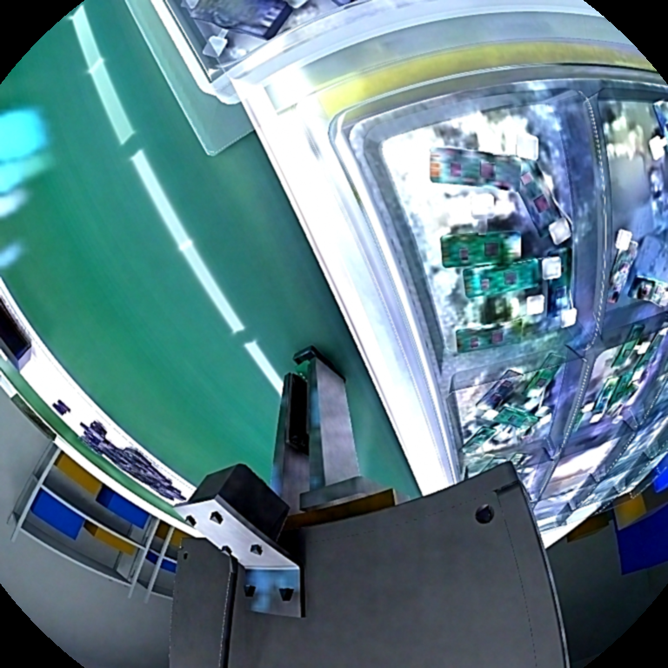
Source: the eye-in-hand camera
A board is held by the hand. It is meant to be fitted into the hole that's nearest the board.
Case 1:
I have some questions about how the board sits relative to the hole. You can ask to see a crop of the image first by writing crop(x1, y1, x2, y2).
crop(280, 310, 380, 410)
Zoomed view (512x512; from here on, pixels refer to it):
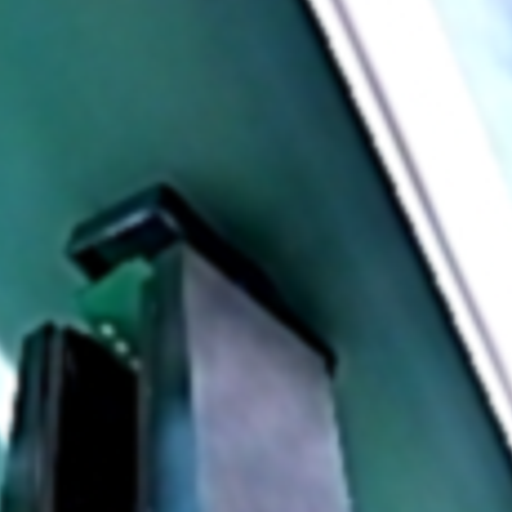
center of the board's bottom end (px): [187, 370]
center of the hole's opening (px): [201, 319]
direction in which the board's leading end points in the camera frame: [0.17, -0.38, 0.91]

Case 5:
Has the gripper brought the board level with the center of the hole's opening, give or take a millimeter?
no
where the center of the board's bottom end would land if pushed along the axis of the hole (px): [201, 317]

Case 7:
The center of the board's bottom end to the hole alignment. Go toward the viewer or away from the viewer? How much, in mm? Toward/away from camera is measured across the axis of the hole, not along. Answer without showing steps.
away, 0.3 mm

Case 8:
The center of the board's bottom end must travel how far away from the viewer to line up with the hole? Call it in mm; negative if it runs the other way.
0.3

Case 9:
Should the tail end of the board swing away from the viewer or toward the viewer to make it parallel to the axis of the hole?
away

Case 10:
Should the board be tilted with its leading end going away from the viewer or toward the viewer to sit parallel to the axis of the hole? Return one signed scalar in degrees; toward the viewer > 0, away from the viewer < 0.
16

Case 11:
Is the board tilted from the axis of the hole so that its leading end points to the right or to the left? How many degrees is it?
right, 5 deg

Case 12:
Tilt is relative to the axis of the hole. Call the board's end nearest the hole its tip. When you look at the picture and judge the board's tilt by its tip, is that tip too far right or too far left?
The tip is too far right.

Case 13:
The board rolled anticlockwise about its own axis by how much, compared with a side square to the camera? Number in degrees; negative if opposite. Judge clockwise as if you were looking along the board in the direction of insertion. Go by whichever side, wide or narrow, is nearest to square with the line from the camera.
-32
